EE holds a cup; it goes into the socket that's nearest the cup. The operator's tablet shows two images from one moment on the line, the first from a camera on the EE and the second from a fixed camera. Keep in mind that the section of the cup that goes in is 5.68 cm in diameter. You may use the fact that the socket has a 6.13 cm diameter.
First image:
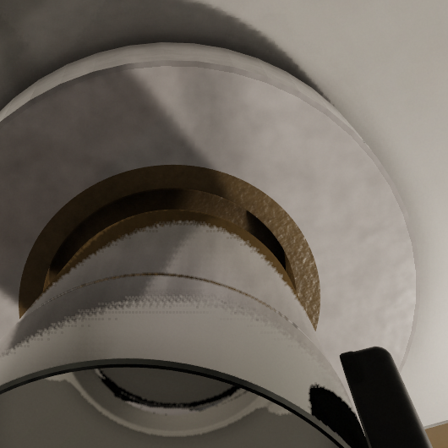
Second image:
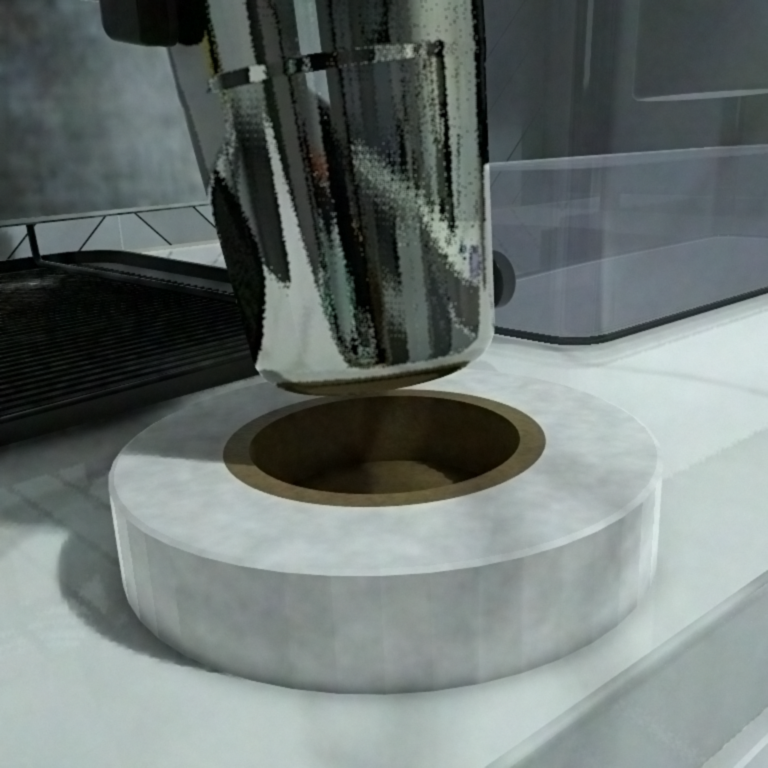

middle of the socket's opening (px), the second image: [384, 437]
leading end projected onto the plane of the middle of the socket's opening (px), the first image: [172, 290]
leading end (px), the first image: [174, 318]
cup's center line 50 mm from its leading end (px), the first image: [161, 431]
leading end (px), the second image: [378, 369]
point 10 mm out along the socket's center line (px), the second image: [382, 394]
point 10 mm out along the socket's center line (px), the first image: [169, 327]
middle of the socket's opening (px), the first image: [168, 308]
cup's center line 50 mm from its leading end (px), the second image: [345, 140]
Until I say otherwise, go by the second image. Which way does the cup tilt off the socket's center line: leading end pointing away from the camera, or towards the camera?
towards
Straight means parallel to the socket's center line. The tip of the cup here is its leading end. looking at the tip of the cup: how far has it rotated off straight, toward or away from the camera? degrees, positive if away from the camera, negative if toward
-3°
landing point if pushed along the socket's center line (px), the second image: [381, 430]
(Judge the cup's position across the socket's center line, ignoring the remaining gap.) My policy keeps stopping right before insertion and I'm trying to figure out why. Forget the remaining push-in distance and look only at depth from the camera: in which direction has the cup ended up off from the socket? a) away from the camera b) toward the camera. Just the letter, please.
a
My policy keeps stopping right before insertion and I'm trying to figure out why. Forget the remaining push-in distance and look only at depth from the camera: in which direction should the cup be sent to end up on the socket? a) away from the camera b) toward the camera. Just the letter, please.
b
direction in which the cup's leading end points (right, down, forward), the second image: [0.14, 0.96, 0.24]
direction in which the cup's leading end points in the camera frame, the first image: [0.10, -0.27, 0.96]
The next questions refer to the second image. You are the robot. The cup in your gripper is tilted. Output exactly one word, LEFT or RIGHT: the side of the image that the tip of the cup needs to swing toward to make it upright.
LEFT
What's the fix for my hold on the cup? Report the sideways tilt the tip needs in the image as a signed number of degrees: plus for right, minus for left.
-6°
